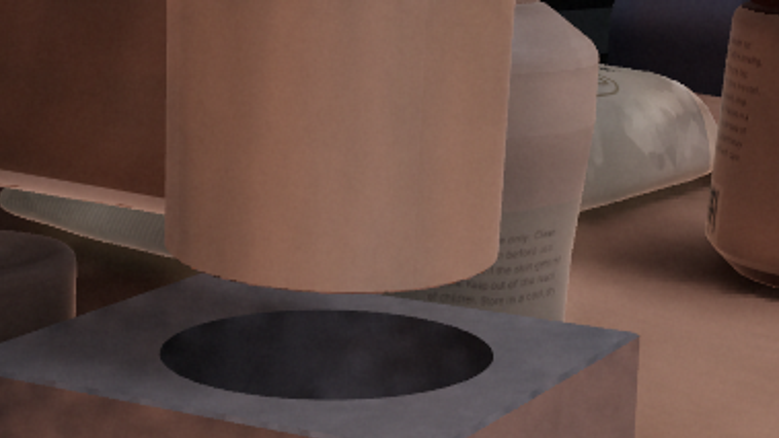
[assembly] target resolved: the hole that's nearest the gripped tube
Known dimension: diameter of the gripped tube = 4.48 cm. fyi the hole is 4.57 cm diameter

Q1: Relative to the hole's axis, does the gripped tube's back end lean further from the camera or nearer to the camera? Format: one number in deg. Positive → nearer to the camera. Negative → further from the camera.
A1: 3
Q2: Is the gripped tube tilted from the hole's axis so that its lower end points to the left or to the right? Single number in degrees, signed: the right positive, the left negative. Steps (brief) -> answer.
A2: Lower end at x=331, y=246
30 mm back along its center line: x=339, y=23
If it were straight, that would be at x=333, y=21
The difference has a component of 6.5 px to the right
At about 7.68 px/mm, that's 6.5 / 7.68 = 0.8 mm
Its back end leans asin(0.8 / 30) = 2° that way, so its lower end points to the left
Answer: -2
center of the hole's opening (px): x=326, y=351
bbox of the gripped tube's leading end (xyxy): [164, 205, 497, 294]
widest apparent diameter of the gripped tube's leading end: 332 px
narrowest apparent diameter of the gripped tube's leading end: 88 px
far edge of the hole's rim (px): x=326, y=309
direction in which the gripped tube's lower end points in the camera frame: [-0.03, 0.95, 0.33]
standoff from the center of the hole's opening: 14.9 mm
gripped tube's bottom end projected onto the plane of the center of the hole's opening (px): x=330, y=352
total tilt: 3 degrees
